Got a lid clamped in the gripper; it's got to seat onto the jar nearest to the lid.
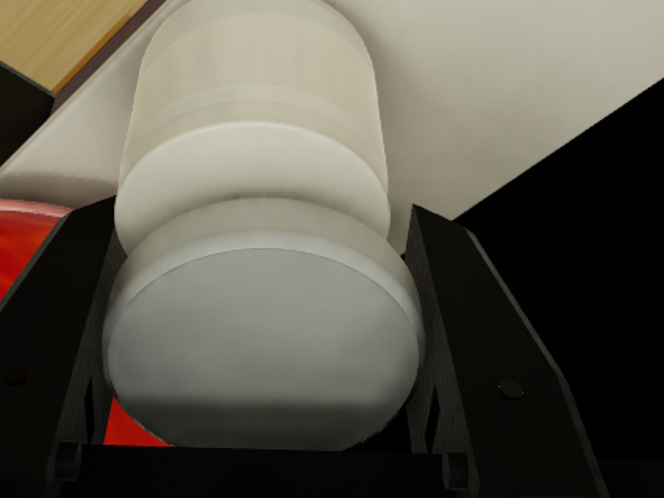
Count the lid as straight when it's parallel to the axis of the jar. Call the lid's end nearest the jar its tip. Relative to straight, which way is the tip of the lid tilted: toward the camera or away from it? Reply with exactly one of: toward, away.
away
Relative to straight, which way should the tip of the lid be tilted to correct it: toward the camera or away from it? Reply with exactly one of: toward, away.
toward
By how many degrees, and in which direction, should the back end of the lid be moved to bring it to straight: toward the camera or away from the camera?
8°, away from the camera
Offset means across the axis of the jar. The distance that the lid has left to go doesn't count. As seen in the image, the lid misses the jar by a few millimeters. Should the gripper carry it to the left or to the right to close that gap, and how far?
To the left, 2.1 mm
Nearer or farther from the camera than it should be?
farther
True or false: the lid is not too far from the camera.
False
